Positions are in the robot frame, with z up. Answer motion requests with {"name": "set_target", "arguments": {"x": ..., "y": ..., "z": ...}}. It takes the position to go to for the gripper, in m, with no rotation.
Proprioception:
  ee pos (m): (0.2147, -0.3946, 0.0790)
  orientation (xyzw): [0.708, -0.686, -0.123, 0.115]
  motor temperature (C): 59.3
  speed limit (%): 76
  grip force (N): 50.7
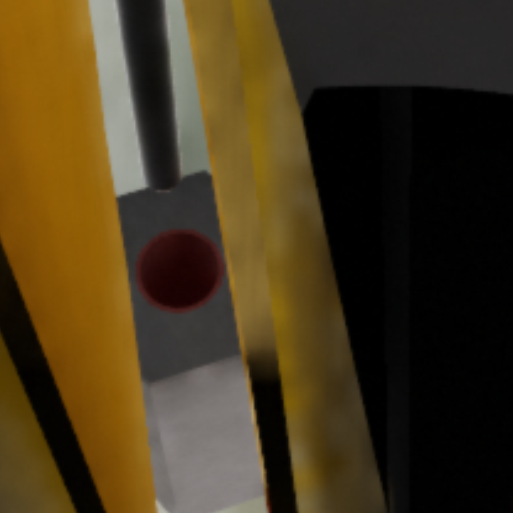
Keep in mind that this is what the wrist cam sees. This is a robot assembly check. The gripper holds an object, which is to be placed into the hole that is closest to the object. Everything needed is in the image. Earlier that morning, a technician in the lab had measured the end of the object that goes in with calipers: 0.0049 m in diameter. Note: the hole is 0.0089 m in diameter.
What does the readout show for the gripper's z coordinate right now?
0.0790
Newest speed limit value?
76%
